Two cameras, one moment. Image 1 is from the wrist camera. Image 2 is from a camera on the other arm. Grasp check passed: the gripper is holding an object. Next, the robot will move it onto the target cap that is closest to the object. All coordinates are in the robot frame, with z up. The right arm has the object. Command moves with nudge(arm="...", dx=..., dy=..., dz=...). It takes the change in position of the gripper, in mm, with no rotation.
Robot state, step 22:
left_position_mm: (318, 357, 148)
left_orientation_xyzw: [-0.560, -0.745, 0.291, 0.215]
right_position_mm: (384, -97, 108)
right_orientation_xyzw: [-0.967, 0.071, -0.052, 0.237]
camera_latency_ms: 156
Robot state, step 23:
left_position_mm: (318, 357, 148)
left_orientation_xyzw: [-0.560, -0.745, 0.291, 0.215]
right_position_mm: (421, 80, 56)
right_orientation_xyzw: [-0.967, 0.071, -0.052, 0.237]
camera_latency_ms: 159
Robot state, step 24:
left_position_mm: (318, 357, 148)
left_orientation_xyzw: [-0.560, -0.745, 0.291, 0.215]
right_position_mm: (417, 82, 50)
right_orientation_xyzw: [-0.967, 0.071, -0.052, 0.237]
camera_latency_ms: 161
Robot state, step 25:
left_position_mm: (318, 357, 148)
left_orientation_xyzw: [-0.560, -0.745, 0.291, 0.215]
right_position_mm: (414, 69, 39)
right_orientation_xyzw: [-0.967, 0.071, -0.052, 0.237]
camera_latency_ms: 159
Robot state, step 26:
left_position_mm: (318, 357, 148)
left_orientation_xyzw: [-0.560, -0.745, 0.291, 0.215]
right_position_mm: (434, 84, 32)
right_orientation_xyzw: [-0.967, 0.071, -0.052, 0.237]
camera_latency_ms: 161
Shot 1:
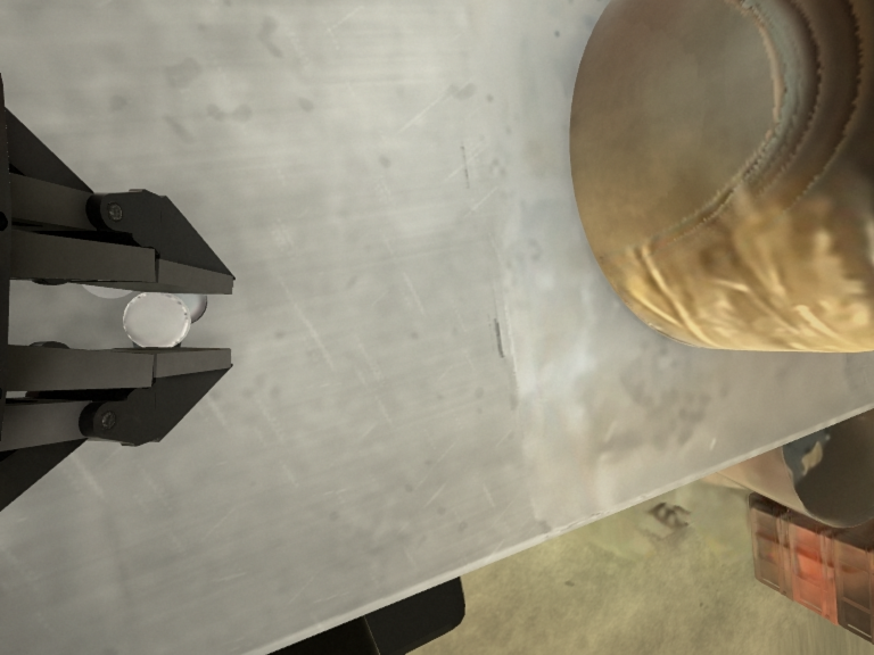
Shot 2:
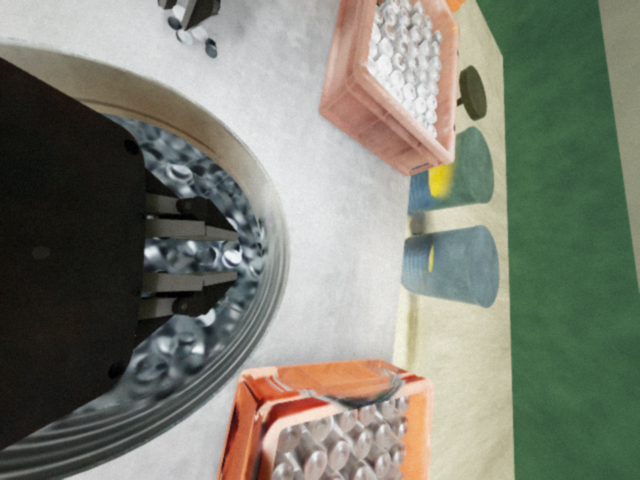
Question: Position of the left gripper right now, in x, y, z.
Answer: (318, 357, 148)
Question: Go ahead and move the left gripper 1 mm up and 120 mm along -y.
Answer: nudge(arm="left", dx=0, dy=-120, dz=1)
